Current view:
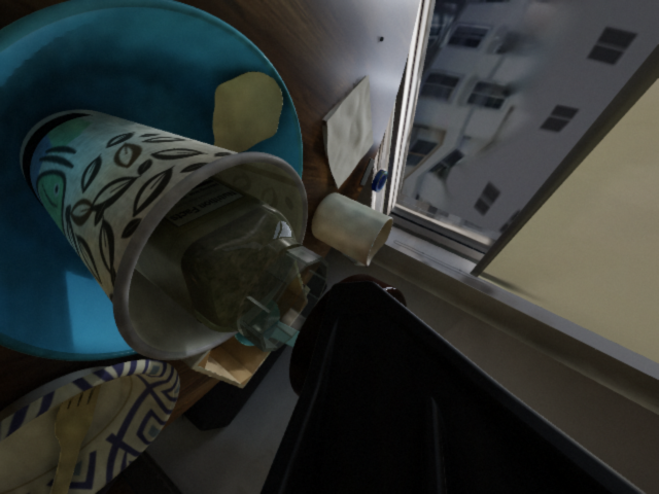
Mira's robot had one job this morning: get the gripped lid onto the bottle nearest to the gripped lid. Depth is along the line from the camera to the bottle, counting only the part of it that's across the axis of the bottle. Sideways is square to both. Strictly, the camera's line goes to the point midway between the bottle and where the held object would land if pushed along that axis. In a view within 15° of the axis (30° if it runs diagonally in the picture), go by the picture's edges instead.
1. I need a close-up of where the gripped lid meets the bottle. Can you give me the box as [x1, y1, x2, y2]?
[210, 200, 450, 440]
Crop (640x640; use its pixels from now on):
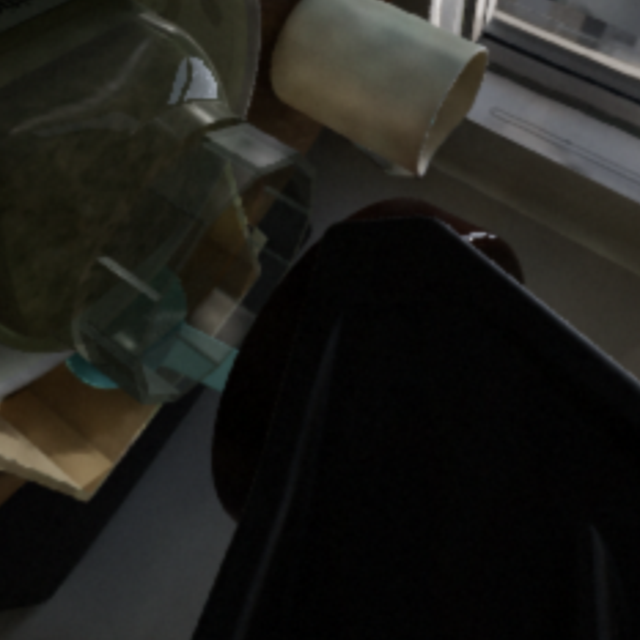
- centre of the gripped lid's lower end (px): (351, 362)
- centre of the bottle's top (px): (236, 279)
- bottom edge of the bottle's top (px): (151, 407)
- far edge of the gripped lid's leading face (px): (413, 403)
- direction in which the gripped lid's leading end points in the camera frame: [-0.71, -0.29, 0.64]
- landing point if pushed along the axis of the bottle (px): (233, 282)
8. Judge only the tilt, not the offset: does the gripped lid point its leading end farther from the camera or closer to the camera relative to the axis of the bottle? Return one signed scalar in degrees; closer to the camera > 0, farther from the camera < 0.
-20
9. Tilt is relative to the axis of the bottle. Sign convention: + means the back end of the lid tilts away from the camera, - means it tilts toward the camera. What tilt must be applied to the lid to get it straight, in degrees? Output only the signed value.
+20
